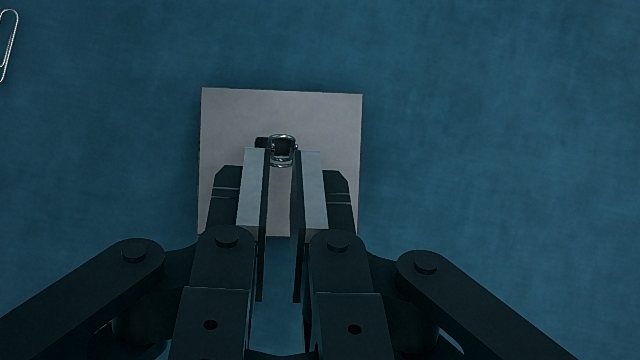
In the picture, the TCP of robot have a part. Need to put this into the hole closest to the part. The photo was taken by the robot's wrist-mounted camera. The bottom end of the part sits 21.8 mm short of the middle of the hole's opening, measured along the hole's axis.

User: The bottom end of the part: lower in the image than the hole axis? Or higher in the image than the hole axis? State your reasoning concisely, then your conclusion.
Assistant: Leading end at (280, 166), hole at (274, 146)
Gap along the axis ≈ 21.8 mm
Pushed straight in, it lands at (278, 164)
Its miss has a component of 17.3 px down in the image
Scale that way ≈ 3.18 px/mm
Offset = 17.3 / 3.18 = 5.4 mm
Final answer: Lower
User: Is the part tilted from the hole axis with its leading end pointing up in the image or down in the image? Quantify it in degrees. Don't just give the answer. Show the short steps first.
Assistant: Leading end at (280, 166)
20 mm back along its center line: (282, 145)
If it were straight, that would be at (281, 169)
The difference has a component of 23.4 px up in the image
At about 3.86 px/mm, that's 23.4 / 3.86 = 6.1 mm
Its back end leans asin(6.1 / 20) = 18° that way, so its leading end points down in the image
Final answer: 18° down
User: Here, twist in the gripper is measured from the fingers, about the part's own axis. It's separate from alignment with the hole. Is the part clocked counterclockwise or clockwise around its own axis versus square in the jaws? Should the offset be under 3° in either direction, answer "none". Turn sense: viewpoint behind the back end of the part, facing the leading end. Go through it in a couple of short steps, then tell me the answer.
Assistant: Across its leading end, its midline runs from (269, 166) to (290, 167)
Square in the fingers, that would run from (269, 166) to (290, 167)
So it's rolled about 0°
Final answer: none
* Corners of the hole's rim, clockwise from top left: (254, 136), (295, 138), (294, 157), (253, 155)
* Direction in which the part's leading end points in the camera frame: [-0.08, 0.25, 0.96]
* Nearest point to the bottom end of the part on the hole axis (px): (275, 147)
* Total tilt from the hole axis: 18°
